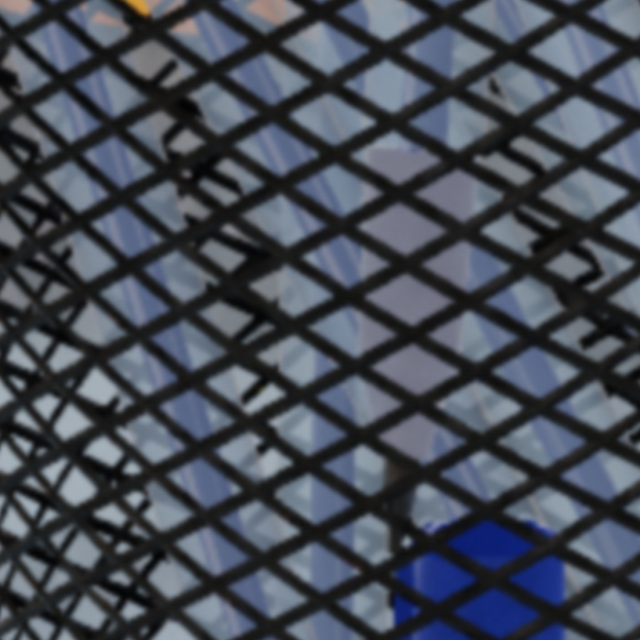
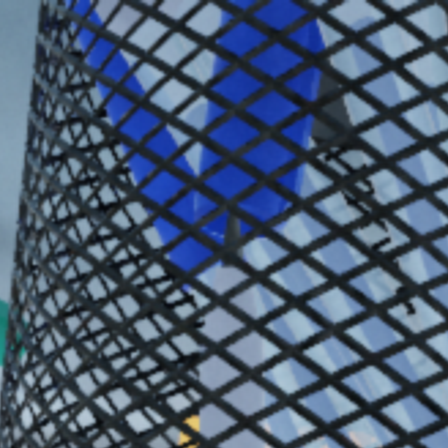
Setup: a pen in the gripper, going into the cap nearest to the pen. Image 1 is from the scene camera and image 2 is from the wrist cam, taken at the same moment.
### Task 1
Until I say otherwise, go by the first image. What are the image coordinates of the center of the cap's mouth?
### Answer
x=490, y=538
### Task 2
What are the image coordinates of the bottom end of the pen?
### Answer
x=395, y=552
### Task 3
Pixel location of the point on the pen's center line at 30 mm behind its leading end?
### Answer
x=428, y=67
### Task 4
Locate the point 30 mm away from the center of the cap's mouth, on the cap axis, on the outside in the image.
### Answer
x=492, y=79
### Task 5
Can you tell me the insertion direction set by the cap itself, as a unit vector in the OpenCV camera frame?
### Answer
[0.03, 0.95, 0.32]
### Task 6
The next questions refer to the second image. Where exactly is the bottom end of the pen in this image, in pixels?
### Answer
x=232, y=202
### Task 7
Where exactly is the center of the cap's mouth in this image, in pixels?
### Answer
x=237, y=224
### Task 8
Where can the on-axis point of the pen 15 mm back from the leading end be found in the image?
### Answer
x=232, y=363
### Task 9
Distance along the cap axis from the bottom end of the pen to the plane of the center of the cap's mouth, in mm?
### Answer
1.7 mm
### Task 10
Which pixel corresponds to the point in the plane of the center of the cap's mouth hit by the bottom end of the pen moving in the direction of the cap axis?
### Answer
x=235, y=185
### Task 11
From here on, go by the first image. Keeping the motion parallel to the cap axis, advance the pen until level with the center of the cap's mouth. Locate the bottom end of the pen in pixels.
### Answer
x=395, y=578
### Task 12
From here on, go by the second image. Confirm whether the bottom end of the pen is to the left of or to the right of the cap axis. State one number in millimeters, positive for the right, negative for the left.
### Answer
-0.7
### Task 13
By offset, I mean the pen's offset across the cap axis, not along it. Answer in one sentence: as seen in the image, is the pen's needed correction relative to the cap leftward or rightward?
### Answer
Its needed correction is rightward.
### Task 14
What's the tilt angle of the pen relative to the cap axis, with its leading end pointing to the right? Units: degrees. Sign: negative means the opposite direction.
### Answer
-8
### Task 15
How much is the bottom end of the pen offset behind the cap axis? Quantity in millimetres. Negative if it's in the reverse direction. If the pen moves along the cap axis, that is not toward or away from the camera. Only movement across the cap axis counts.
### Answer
-9.4
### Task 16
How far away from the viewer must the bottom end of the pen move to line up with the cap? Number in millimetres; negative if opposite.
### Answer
9.4
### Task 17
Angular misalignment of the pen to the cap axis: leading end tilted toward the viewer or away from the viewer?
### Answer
toward
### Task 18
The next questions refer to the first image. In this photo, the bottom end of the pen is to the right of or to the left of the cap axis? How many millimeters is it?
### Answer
left, 5.8 mm
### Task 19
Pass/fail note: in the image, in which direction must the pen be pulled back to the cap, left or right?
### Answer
Right
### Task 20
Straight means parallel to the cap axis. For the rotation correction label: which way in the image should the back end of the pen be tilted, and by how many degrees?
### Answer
Left, 4°
